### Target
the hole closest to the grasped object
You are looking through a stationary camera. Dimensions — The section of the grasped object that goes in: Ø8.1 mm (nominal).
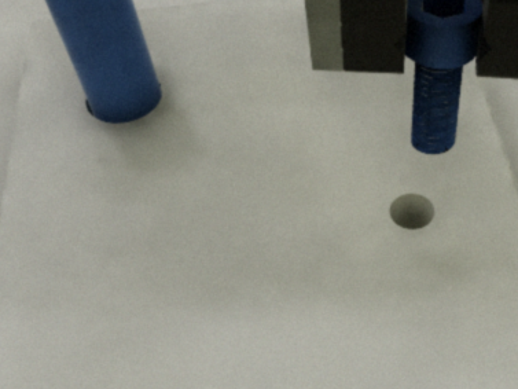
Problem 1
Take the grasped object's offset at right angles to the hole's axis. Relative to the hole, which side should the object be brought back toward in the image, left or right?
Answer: Left
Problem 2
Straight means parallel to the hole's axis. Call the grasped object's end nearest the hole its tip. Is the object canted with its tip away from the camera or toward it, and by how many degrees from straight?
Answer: Tip toward the camera, 6°
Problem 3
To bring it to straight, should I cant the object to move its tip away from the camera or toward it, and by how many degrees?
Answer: Tip away from the camera, 6°
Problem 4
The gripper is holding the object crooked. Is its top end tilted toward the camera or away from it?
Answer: away
